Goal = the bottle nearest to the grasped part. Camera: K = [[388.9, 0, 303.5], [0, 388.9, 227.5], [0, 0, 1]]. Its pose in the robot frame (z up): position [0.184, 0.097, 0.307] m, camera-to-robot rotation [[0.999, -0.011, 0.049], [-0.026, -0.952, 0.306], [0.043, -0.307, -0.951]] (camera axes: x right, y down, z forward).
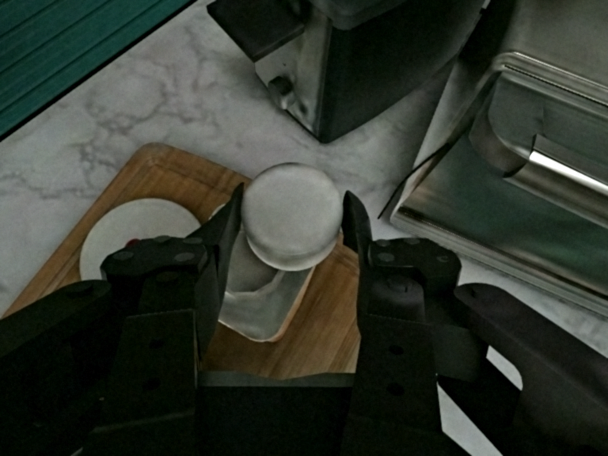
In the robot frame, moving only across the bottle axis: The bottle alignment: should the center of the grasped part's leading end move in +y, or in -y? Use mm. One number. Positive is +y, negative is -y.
-12.6

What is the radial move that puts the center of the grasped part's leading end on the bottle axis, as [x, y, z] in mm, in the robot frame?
[-21.6, -12.6, 0.0]

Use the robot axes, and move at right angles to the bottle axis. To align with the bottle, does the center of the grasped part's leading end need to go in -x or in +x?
-x

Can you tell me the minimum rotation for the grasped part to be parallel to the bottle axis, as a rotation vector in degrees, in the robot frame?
[0, 1, 0]

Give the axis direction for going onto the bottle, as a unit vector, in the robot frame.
[0.00, 0.00, -1.00]

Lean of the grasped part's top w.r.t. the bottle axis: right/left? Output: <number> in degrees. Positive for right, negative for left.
-1

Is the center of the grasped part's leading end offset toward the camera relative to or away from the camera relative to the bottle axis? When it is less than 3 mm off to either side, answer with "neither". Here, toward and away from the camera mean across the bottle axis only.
away

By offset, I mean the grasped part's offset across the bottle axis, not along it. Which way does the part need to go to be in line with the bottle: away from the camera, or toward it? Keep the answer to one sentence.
It needs to go toward the camera.

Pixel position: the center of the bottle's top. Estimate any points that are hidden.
(244, 255)

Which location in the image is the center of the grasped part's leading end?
(292, 225)

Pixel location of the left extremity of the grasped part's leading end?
(245, 232)

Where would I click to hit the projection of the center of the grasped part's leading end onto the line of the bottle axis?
(244, 252)

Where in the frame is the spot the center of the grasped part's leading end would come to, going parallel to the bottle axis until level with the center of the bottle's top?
(292, 227)

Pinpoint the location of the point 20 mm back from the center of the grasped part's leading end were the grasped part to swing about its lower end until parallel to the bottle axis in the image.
(293, 209)

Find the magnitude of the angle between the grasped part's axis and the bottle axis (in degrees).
1 deg

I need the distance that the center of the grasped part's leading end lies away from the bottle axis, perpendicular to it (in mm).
24.9 mm
